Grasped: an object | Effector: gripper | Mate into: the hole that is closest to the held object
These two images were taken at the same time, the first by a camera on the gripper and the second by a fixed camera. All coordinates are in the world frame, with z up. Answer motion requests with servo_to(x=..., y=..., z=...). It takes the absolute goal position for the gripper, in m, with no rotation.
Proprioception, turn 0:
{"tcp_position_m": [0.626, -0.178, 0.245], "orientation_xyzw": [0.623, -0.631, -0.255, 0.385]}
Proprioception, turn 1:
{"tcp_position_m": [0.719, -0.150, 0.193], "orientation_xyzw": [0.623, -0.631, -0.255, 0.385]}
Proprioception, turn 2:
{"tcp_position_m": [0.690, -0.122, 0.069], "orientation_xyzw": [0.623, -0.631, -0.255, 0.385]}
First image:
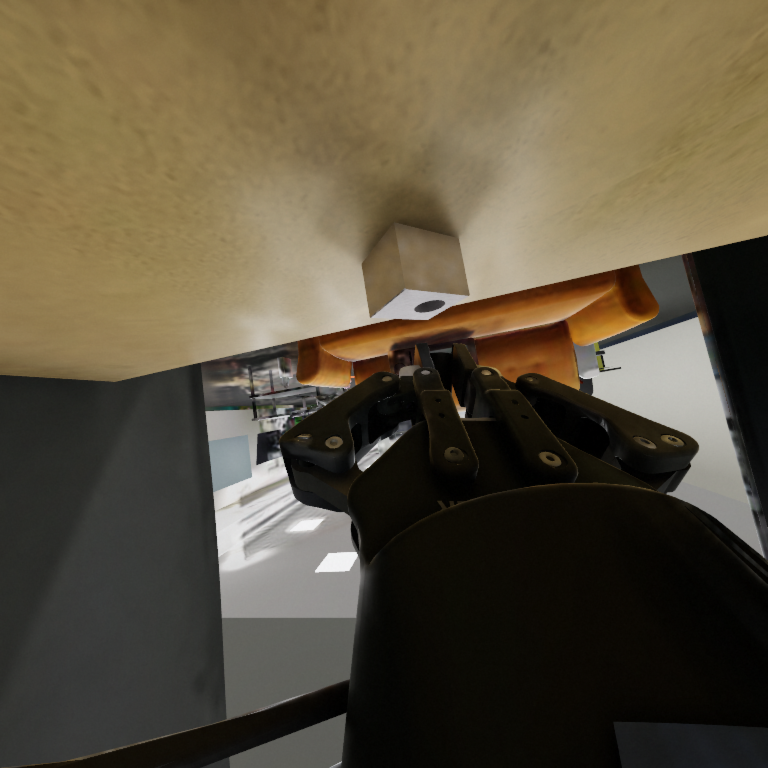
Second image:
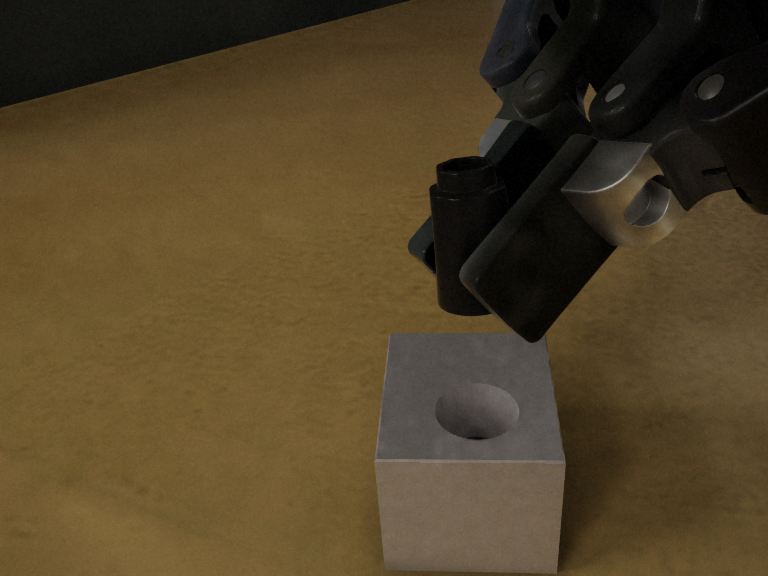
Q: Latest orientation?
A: [0.623, -0.631, -0.255, 0.385]

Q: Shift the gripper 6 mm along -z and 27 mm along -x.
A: servo_to(x=0.663, y=-0.122, z=0.063)

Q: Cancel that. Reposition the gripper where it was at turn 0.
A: servo_to(x=0.626, y=-0.178, z=0.245)
